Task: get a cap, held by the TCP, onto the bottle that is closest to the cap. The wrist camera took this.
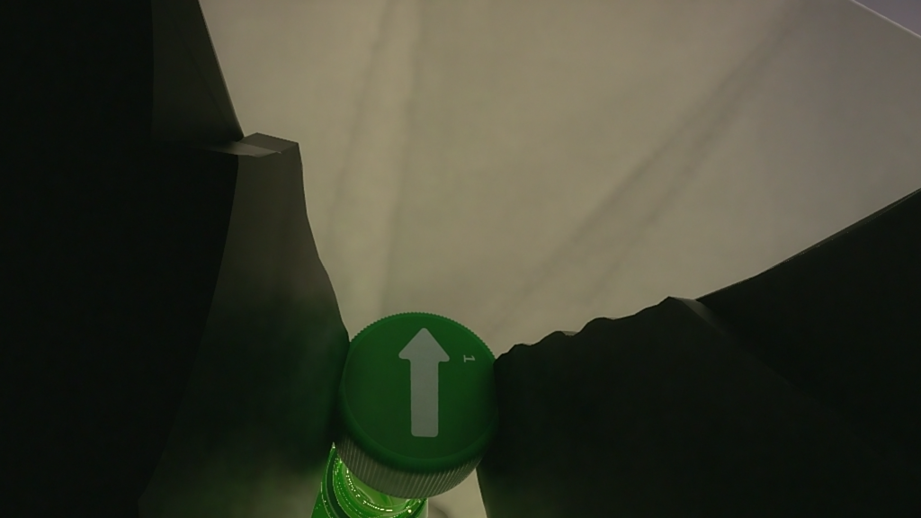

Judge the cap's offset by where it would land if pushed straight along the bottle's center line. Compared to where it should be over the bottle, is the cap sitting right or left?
left

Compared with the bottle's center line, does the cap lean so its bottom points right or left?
Right

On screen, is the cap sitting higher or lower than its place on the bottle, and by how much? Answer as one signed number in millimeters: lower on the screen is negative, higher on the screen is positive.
-5 mm

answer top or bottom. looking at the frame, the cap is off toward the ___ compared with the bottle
bottom

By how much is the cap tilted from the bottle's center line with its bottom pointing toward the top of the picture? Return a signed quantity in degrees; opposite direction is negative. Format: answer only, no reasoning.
-2.7
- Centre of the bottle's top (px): (390, 461)
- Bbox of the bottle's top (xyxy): [344, 416, 433, 512]
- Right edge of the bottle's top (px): (433, 466)
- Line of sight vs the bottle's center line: 20.4°
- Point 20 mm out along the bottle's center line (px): (409, 436)
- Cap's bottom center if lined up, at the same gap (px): (444, 391)
